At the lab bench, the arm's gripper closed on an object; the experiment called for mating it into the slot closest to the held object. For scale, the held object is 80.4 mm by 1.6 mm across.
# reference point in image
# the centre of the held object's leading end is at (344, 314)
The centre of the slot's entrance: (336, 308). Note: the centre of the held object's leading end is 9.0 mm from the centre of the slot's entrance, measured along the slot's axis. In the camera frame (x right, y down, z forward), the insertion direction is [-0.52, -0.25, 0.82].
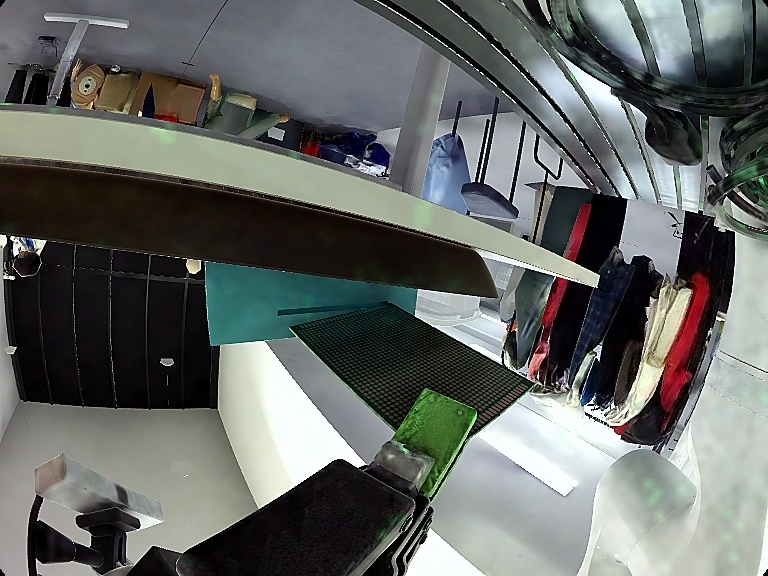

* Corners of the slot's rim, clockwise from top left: (277, 310), (388, 301), (387, 306), (277, 315)
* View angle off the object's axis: 42°
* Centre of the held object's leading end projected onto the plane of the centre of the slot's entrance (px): (338, 310)
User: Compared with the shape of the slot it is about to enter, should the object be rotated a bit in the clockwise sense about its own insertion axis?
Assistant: Yes
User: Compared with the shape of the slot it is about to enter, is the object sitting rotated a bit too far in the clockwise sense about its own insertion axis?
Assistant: No
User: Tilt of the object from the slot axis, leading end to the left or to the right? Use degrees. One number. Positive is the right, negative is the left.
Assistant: -8
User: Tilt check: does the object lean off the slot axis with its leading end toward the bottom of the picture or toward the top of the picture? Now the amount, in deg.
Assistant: Up, 7°
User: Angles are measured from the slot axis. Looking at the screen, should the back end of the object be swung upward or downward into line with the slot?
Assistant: upward
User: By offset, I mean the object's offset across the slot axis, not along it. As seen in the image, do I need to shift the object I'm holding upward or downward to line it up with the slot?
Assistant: upward
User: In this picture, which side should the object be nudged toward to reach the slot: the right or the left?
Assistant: It should be nudged toward the left.
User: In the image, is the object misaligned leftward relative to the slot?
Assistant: No
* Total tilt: 10°
